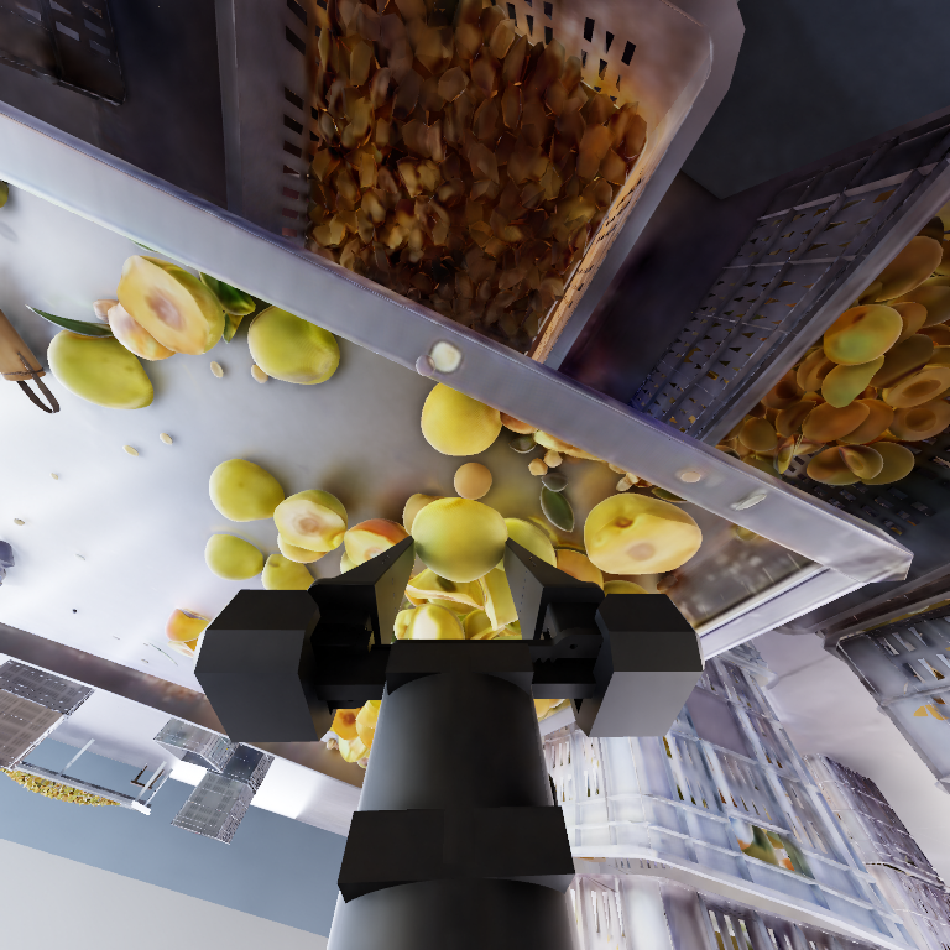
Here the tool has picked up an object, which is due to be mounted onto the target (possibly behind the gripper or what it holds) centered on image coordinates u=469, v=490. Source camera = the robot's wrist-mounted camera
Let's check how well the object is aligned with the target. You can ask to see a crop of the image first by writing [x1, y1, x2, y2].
[370, 470, 500, 600]
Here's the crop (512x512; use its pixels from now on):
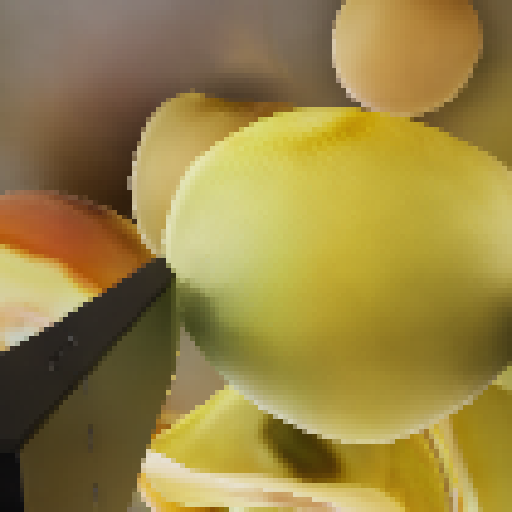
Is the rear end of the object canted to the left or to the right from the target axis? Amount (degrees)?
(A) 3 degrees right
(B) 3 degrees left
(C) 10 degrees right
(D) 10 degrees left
C
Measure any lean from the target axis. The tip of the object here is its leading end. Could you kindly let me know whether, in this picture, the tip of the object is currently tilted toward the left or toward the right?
The tip is tilted toward the left.
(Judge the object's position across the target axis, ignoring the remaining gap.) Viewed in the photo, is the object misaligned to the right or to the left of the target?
Right
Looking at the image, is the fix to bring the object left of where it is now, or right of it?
The fix is to bring it left.
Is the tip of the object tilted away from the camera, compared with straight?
Yes
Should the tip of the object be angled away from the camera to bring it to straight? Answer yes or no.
no
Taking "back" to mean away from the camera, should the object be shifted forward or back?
forward
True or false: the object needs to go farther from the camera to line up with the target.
False
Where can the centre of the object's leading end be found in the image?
(352, 253)
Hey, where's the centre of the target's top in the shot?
(394, 79)
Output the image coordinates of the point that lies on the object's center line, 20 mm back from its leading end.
(351, 331)
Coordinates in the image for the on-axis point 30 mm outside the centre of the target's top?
(363, 178)
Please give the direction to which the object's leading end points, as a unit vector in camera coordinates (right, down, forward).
[-0.04, -0.44, 0.90]
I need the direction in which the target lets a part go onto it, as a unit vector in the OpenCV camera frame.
[0.17, -0.54, 0.82]
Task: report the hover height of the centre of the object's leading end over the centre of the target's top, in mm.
41.7
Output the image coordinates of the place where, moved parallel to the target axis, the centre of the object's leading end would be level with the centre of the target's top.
(397, 107)
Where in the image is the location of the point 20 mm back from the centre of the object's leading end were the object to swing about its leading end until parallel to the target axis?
(325, 342)
